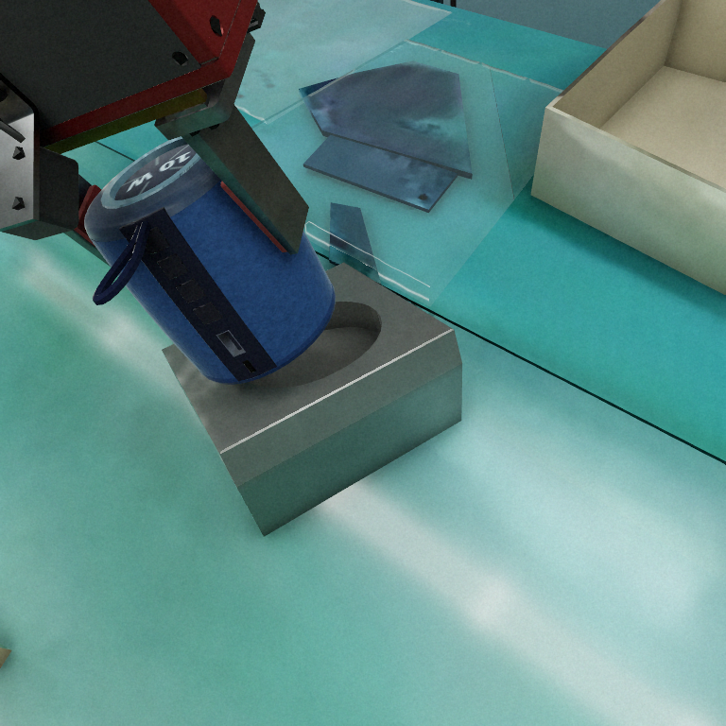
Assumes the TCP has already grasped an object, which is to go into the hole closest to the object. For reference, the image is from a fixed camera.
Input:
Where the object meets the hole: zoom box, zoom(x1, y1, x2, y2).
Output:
zoom(50, 110, 480, 540)
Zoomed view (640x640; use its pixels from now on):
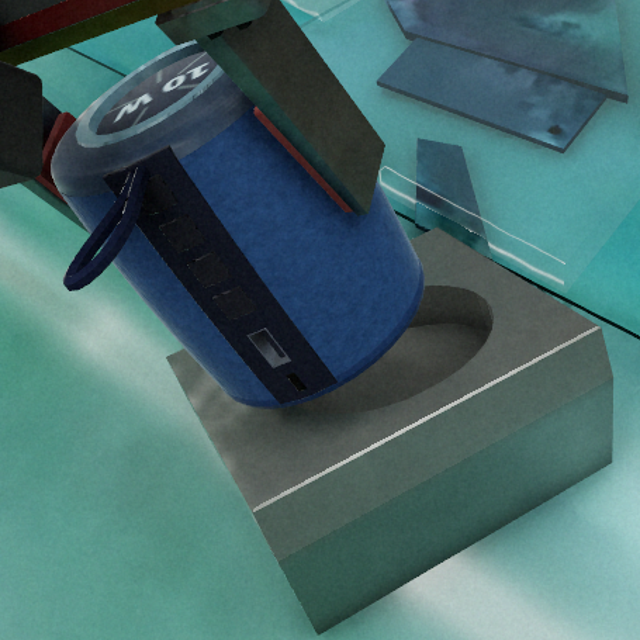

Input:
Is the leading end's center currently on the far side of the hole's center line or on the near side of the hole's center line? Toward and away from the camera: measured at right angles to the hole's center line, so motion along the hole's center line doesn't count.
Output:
near side

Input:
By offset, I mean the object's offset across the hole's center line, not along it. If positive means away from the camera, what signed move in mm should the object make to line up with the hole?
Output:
+8.8 mm

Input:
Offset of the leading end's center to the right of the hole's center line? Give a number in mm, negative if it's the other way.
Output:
-16.4

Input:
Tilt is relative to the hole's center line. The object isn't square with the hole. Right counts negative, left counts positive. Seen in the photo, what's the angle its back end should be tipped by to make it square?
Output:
-11°

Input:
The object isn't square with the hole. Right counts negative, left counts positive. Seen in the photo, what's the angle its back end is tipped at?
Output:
11°

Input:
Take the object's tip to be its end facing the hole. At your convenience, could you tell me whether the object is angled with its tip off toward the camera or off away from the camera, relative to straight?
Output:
Away
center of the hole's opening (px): (384, 344)
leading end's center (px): (322, 324)
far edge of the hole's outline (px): (364, 300)
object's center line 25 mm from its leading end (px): (281, 265)
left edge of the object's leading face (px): (222, 382)
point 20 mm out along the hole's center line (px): (365, 294)
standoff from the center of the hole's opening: 19.7 mm
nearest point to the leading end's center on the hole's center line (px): (365, 295)
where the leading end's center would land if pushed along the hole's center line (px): (343, 374)
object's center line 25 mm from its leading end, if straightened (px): (294, 256)
